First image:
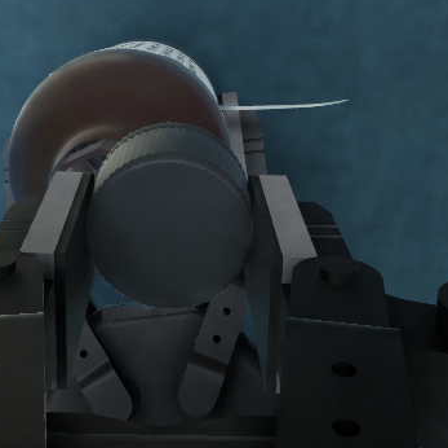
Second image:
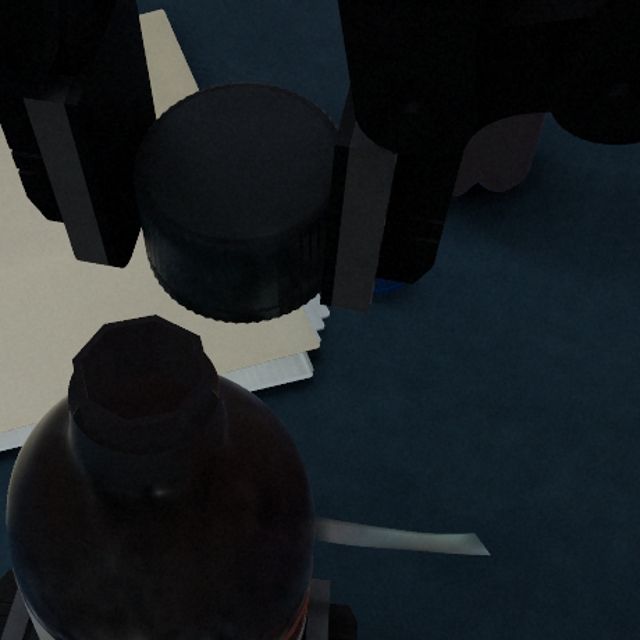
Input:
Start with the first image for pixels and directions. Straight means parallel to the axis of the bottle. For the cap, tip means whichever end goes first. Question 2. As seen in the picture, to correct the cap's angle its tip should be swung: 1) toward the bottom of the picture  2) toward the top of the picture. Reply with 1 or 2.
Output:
1

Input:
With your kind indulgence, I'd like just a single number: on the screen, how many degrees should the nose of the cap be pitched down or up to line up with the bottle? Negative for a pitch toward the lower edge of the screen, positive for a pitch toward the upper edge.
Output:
-9°

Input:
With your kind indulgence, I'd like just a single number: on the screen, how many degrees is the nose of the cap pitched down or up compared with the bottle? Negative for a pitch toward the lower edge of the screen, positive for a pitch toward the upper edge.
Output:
+9°

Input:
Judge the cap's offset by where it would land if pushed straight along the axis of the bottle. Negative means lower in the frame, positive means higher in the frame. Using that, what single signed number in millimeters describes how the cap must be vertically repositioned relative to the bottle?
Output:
-7.2 mm

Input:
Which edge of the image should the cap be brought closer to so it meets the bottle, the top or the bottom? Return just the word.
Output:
bottom

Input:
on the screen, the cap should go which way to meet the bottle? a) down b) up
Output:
a

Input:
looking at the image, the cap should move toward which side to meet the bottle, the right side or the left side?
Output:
the left side
